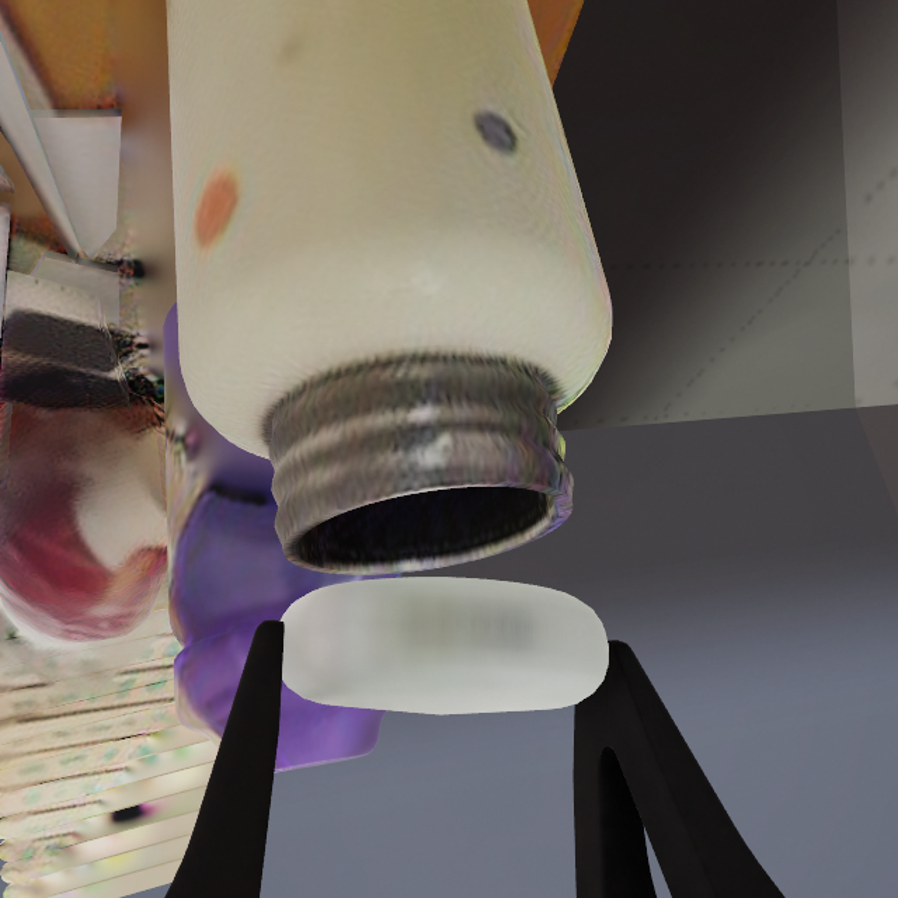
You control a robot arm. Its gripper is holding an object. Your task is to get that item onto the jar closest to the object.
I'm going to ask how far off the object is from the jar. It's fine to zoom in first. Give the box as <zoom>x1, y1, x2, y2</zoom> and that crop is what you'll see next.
<zoom>140, 338, 700, 898</zoom>
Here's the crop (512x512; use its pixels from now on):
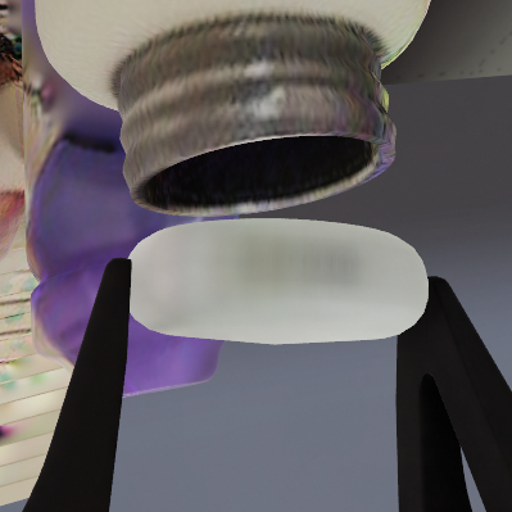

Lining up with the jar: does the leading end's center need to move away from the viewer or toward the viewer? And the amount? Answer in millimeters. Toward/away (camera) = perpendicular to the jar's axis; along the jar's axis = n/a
Away, 0.1 mm

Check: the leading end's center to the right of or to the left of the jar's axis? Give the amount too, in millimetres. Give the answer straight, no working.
Right, 0.2 mm

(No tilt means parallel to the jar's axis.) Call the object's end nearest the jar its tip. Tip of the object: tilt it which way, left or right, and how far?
10° to the left

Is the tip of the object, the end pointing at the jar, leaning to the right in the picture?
Yes

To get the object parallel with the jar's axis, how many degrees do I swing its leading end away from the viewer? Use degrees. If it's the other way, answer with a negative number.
1

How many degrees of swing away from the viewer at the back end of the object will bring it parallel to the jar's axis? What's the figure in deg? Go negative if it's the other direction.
-1
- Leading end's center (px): [276, 241]
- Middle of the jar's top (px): [265, 179]
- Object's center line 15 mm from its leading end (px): [274, 332]
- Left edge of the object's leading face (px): [144, 239]
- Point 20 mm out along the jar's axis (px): [283, 293]
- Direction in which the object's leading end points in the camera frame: [0.02, -0.93, 0.36]
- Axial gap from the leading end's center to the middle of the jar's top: 11.3 mm
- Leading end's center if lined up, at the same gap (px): [275, 242]
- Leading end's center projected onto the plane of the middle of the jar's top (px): [266, 179]
